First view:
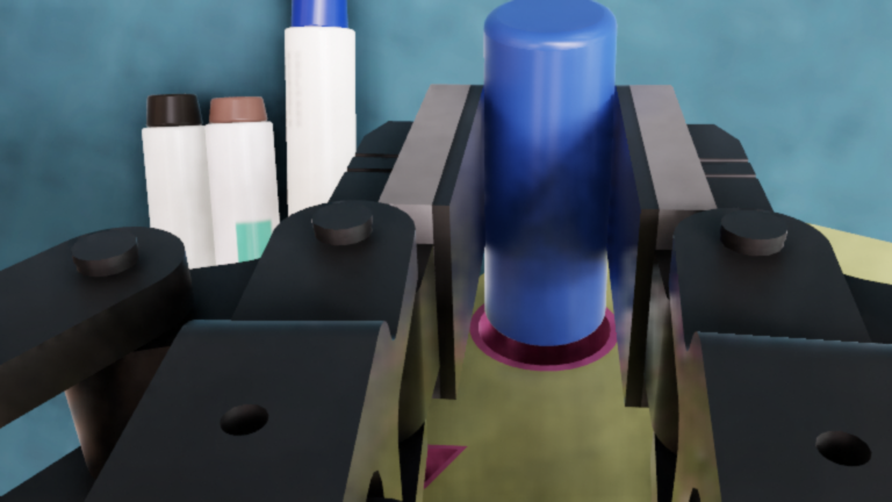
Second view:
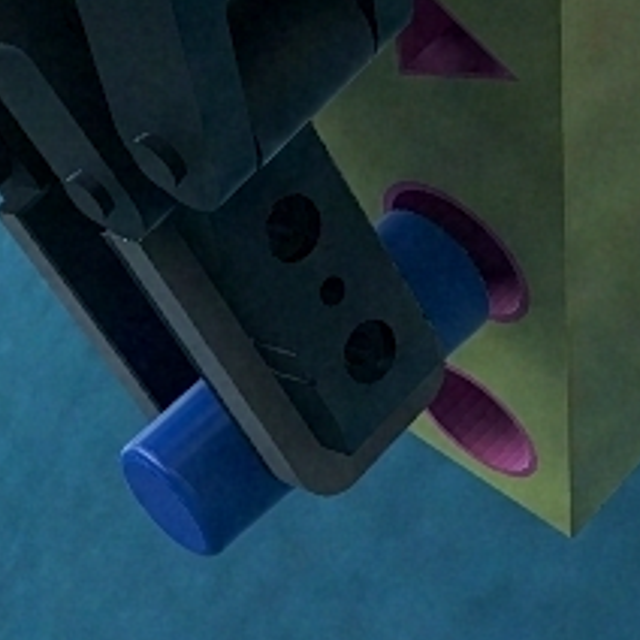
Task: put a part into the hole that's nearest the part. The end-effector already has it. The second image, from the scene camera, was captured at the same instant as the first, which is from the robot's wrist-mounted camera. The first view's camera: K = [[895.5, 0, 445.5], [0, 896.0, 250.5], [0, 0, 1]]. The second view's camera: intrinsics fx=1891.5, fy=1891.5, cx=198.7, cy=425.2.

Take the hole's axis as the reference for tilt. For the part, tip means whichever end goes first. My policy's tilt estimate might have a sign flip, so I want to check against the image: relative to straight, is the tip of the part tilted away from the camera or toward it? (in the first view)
The tip is tilted away from the camera.

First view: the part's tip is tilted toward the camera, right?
no

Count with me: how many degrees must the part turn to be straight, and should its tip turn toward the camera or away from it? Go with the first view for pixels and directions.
5.1 degrees, toward the camera.
